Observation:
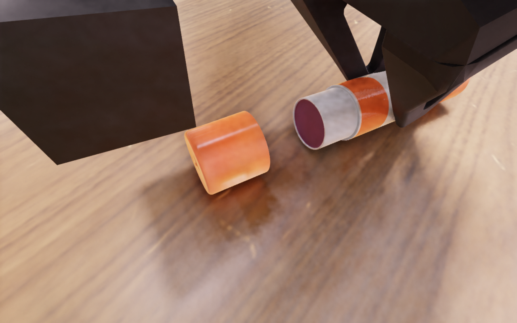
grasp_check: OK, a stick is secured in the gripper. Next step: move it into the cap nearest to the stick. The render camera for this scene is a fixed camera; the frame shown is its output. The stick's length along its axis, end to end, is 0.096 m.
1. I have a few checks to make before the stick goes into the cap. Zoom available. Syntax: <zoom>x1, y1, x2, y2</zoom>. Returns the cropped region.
<zoom>200, 30, 410, 240</zoom>
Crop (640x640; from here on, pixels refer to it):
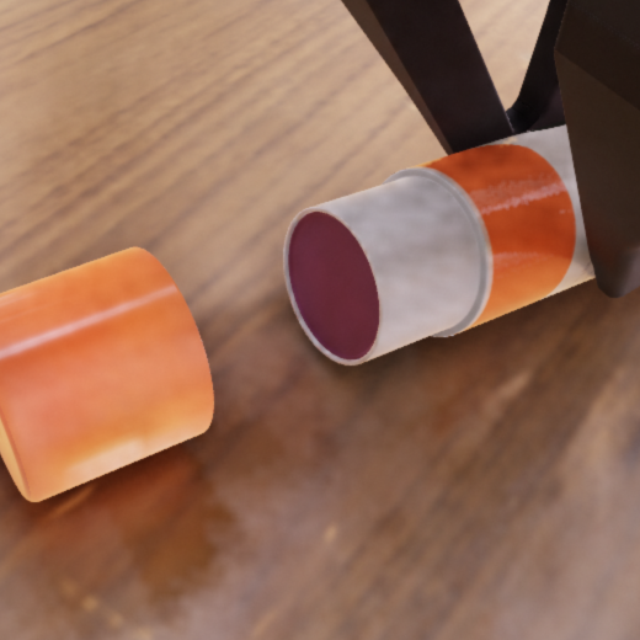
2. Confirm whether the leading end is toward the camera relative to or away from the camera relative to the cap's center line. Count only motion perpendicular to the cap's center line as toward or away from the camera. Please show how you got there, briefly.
Leading end at [328, 288], cap at [164, 342]
Gap along the axis ≈ 26.7 mm
Pushed straight in, it lands at [170, 350]
Its miss has a component of 2.7 px toward the camera
Scale that way ≈ 2.36 px/mm
Offset = 2.7 / 2.36 = 1.1 mm
Final answer: Toward
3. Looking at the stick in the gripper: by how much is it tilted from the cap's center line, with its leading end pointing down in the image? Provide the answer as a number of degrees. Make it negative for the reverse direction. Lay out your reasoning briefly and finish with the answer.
Leading end at [328, 288]
50 mm back along its center line: [569, 202]
If it were straight, that would be at [566, 196]
The difference has a component of 7.3 px down in the image
At about 5.89 px/mm, that's 7.3 / 5.89 = 1.2 mm
Its rear end leans asin(1.2 / 50) = 1° that way, so its leading end points up in the image
Final answer: -1
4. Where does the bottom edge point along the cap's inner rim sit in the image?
[197, 427]
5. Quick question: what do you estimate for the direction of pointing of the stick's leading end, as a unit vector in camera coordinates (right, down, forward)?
[-0.89, 0.34, -0.31]
